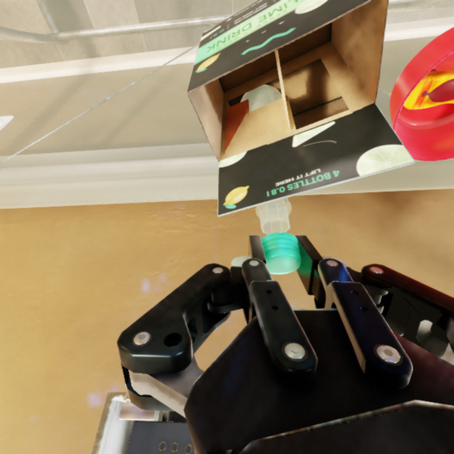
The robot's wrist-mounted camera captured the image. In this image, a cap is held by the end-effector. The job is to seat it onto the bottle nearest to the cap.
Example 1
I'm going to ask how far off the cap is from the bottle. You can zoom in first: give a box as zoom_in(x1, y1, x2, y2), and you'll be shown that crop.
zoom_in(240, 200, 340, 300)
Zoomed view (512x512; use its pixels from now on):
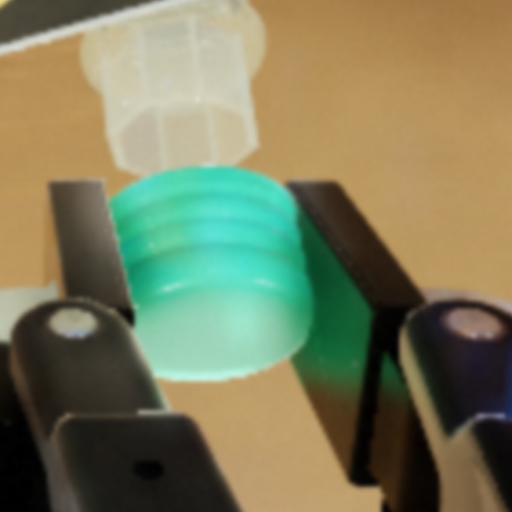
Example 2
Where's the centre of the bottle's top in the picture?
(182, 140)
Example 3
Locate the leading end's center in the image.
(193, 220)
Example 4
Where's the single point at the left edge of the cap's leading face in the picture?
(92, 232)
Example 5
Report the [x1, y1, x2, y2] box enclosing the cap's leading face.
[92, 160, 297, 274]
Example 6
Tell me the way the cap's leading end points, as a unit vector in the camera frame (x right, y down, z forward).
[0.00, -0.79, 0.61]
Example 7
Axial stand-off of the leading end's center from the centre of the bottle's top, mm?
11.9 mm
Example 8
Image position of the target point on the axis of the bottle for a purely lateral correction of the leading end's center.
(191, 214)
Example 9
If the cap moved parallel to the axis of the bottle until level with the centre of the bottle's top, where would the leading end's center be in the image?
(185, 146)
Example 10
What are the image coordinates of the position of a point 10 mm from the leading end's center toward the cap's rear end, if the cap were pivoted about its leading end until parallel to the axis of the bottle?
(201, 288)
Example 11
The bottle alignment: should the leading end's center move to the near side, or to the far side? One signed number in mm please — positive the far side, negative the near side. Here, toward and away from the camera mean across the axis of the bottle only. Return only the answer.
-1.5
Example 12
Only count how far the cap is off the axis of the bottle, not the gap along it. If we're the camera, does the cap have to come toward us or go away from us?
toward us
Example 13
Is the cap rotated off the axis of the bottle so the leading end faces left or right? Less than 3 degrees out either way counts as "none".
none
